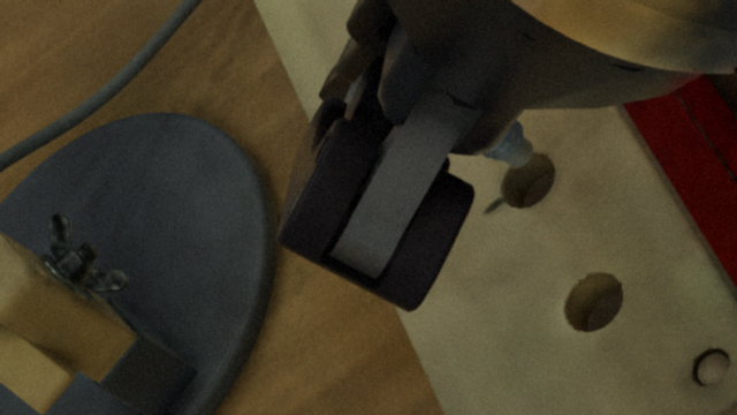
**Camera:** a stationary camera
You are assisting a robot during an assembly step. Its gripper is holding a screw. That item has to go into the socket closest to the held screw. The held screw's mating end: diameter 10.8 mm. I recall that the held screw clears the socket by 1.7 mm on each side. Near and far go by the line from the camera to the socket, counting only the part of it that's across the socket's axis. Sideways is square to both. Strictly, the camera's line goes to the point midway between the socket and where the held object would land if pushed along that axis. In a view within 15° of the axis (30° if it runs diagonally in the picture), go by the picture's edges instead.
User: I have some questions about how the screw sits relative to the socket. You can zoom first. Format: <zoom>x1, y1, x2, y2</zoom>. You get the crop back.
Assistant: <zoom>440, 70, 630, 260</zoom>
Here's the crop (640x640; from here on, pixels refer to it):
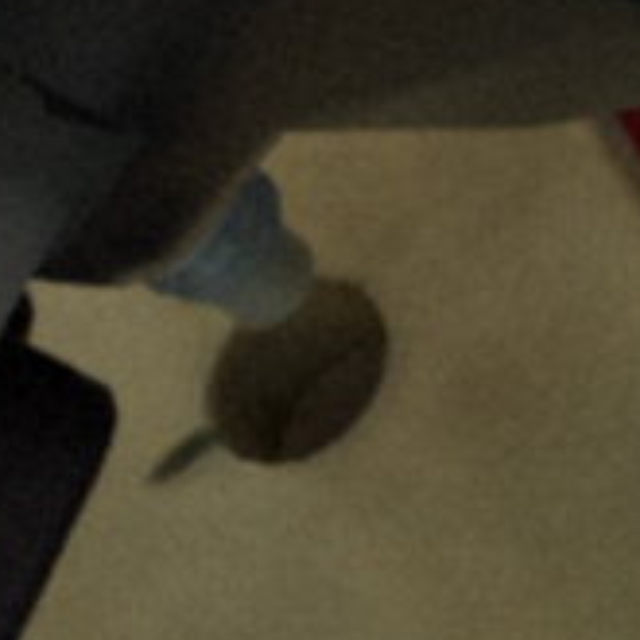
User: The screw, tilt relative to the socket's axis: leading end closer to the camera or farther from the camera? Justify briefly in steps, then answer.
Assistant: If it were straight, the screw would be seen about 43° from end-on
It's seen about 46° from end-on
Its rear end leans 46 - 43 = 3° farther from the camera, so its leading end points closer to the camera
Final answer: Closer
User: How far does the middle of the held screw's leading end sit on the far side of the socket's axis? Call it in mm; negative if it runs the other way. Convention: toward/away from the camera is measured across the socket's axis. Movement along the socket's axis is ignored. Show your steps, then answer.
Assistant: Leading end at x=273, y=284, socket at x=295, y=370
Gap along the axis ≈ 12.8 mm
Pushed straight in, it lands at x=366, y=371
Its miss has a component of 52.6 px closer to the camera
Scale that way ≈ 10.66 px/mm
Offset = 52.6 / 10.66 = 4.9 mm
Final answer: -4.9
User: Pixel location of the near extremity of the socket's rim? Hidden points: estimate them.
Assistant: x=352, y=422
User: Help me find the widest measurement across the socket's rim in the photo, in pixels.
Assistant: 207
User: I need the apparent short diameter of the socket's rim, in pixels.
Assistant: 152
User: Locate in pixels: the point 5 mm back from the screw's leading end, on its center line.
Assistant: x=232, y=250
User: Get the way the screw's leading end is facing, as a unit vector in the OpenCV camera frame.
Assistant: [0.61, 0.44, 0.66]
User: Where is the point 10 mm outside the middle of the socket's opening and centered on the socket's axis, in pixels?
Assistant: x=222, y=304
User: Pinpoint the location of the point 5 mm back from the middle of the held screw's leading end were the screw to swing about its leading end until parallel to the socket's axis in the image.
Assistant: x=236, y=250
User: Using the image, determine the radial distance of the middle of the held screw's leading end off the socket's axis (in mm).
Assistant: 5.9
